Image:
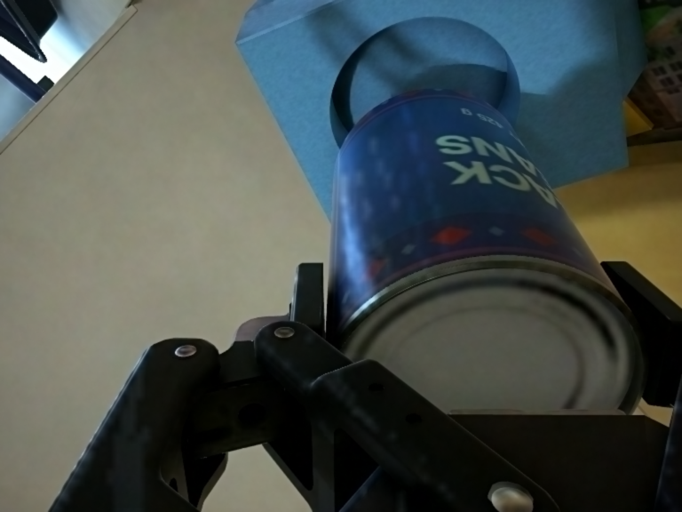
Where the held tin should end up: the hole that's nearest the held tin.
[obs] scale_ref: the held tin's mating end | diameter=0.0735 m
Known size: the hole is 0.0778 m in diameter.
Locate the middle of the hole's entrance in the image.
(423, 112)
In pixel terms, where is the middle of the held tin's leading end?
(427, 180)
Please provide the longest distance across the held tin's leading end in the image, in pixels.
191 px
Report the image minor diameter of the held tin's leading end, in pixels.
168 px
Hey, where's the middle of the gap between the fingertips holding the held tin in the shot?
(452, 279)
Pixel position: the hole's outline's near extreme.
(406, 20)
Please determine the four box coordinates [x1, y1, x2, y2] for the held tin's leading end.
[333, 87, 521, 258]
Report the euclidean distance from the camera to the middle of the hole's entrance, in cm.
25.2 cm
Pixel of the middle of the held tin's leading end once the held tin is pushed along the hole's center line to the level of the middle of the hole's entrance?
(420, 141)
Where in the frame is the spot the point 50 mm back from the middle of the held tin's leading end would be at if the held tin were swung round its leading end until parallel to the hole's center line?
(443, 267)
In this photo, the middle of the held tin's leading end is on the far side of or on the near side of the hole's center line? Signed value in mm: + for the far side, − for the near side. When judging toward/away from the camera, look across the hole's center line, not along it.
13.1
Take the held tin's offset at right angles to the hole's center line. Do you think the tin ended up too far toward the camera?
No
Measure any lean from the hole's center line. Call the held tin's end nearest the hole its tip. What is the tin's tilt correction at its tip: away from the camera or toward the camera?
The tip needs 8° toward the camera.
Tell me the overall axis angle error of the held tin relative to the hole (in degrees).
8 degrees
